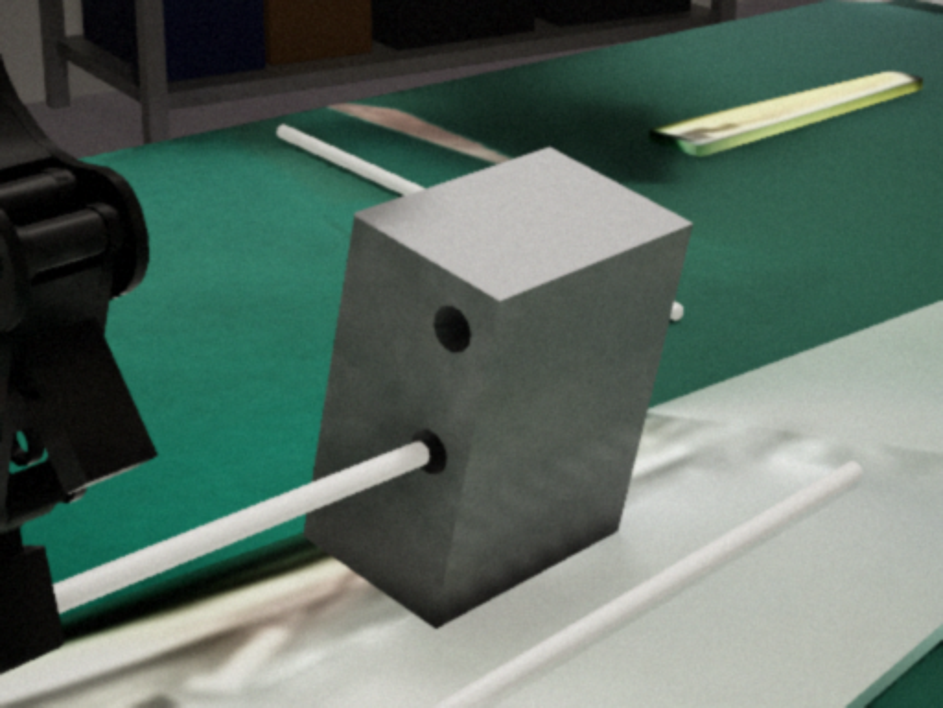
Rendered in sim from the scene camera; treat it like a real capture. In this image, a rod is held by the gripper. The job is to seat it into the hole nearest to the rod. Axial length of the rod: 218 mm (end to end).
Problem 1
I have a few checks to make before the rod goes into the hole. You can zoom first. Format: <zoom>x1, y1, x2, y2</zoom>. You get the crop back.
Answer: <zoom>300, 360, 490, 550</zoom>
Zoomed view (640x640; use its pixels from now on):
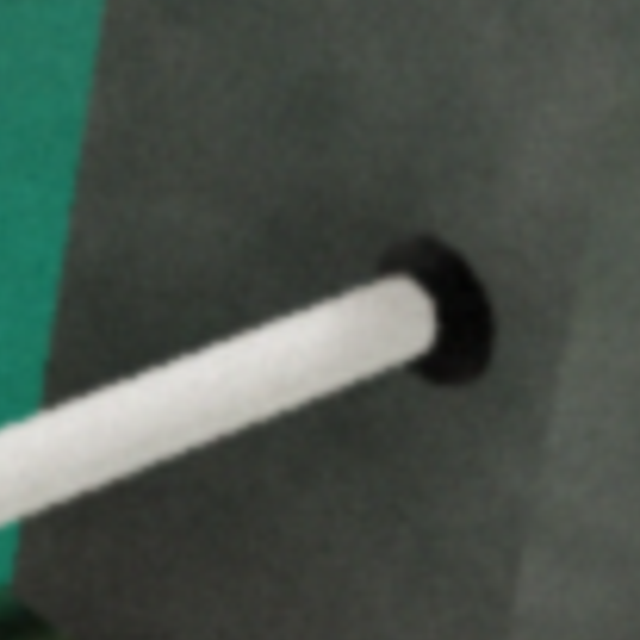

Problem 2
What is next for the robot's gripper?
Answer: Swing the rod's rear end 4° further from the camera, pivoting on its leading end. Then guide it straight in.

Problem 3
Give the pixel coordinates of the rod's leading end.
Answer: (412, 313)

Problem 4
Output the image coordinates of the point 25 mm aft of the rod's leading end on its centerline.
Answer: (114, 432)

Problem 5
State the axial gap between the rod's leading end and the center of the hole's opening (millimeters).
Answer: 1.6 mm

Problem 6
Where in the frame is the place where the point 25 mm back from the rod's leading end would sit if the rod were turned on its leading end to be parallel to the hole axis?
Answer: (102, 453)

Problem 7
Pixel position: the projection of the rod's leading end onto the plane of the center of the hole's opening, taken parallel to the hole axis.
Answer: (431, 304)
